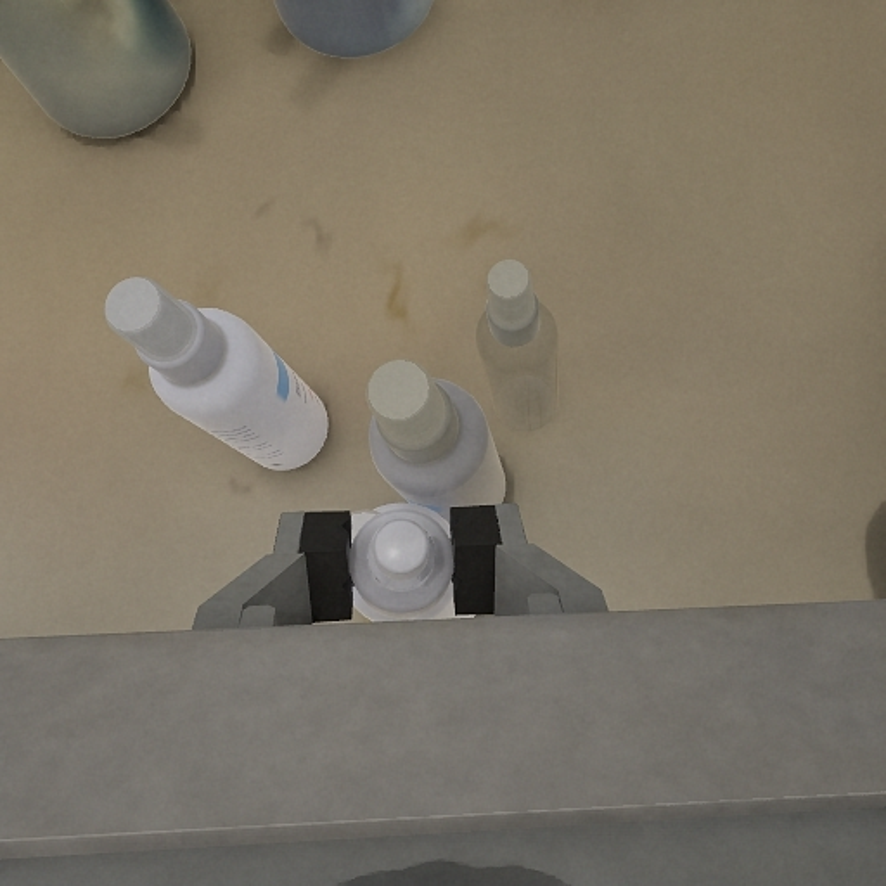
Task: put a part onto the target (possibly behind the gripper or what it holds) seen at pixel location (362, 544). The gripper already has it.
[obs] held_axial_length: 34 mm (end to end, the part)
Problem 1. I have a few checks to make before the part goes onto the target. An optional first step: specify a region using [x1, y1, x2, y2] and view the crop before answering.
[240, 430, 560, 750]
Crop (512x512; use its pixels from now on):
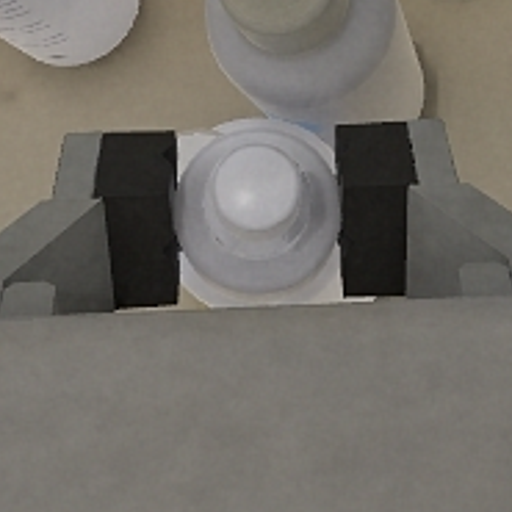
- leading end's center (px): (258, 223)
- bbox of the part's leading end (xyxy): [180, 146, 337, 303]
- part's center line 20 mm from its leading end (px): (257, 203)
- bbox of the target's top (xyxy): [143, 130, 248, 238]
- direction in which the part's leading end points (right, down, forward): [-0.04, 0.27, 0.96]
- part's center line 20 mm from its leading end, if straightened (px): (230, 209)
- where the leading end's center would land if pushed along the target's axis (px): (273, 231)
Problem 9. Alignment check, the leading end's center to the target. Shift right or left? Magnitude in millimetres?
left, 11.9 mm
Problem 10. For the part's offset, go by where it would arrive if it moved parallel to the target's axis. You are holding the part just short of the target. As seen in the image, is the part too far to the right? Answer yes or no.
Yes
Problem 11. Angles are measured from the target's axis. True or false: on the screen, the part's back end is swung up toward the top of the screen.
True
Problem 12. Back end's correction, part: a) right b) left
b
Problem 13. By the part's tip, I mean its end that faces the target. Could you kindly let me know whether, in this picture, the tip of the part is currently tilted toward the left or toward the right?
The tip is tilted toward the left.
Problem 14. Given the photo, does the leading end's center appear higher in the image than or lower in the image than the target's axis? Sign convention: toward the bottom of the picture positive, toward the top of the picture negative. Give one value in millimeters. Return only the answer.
7.1
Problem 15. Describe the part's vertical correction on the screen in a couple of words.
Move it up
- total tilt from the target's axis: 10.0 degrees
